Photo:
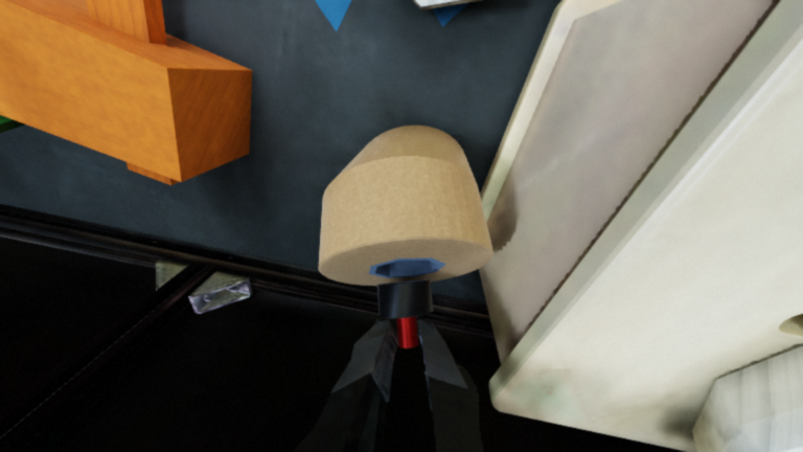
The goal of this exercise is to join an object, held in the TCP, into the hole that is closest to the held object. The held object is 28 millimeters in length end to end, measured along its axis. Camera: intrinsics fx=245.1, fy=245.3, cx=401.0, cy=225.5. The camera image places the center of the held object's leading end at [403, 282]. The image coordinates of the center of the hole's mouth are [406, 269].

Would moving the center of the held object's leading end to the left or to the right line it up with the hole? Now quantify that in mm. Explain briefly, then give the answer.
Leading end at [403, 282], hole at [406, 269]
Gap along the axis ≈ 4.3 mm
Pushed straight in, it lands at [402, 273]
Its miss has a component of 4.6 px to the left
Scale that way ≈ 2.11 px/mm
Offset = 4.6 / 2.11 = 2.2 mm
Answer: 2.2 mm right

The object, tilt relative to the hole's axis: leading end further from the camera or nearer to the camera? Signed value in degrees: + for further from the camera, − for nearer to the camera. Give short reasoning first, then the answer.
If it were straight, the object would be seen about 79° from end-on
It's seen about 91° from end-on
Its tail end leans 91 - 79 = 12° further from the camera, so its leading end points nearer to the camera
Answer: -12

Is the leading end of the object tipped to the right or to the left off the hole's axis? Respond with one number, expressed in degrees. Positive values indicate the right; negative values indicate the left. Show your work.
Leading end at [403, 282]
20 mm back along its center line: [406, 326]
If it were straight, that would be at [406, 327]
The difference has a component of 0.4 px to the right
At about 2.2 px/mm, that's 0.4 / 2.2 = 0.2 mm
Its tail end leans asin(0.2 / 20) = 1° that way, so its leading end points to the left
Answer: -1

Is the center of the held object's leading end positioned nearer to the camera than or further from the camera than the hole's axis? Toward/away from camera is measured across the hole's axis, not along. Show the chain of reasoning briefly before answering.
Leading end at [403, 282], hole at [406, 269]
Gap along the axis ≈ 4.3 mm
Pushed straight in, it lands at [402, 273]
Its miss has a component of 3.7 px further from the camera
Scale that way ≈ 0.51 px/mm
Offset = 3.7 / 0.51 = 7.3 mm
Answer: Further

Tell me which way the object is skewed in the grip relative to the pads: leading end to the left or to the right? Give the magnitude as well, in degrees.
1 deg left

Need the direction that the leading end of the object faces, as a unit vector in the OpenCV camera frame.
[-0.09, -0.98, 0.20]
